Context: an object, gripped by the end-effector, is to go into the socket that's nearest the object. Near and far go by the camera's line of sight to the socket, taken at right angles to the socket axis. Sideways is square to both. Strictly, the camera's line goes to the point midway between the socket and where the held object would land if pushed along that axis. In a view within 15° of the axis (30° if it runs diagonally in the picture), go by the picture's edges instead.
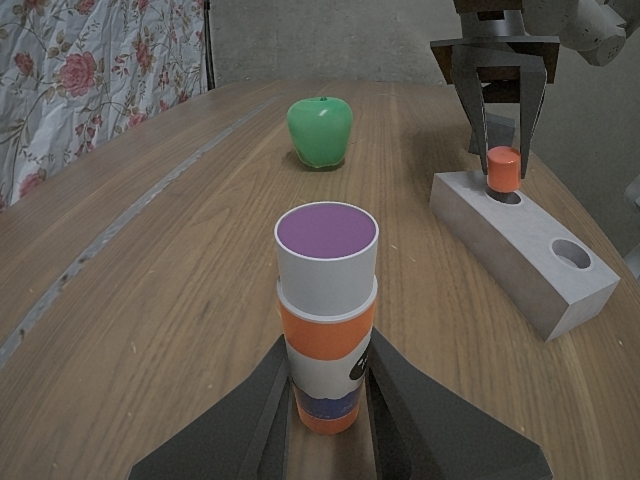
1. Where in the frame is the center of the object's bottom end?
(504,182)

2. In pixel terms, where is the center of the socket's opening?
(503,194)

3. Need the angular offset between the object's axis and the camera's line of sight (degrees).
57°

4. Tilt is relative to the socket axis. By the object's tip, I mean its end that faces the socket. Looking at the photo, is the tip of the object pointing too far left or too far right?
It's pointing too far right.

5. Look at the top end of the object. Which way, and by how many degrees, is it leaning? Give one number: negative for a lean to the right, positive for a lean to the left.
+12°

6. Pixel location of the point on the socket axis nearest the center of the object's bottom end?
(506,183)

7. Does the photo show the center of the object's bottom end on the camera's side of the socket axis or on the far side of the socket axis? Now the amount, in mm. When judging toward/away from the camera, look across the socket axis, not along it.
0 mm

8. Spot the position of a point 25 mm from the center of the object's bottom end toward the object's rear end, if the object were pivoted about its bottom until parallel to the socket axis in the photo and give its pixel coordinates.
(511,152)

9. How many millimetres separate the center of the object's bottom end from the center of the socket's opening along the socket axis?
10 mm

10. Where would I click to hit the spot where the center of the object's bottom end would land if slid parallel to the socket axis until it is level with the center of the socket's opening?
(501,194)

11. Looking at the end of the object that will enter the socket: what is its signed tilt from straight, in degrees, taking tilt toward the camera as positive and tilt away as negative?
-13°

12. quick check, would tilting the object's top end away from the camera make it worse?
no

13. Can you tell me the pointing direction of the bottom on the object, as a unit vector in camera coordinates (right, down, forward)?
[0.31, 0.74, 0.60]

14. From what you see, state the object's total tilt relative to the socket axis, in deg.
17°
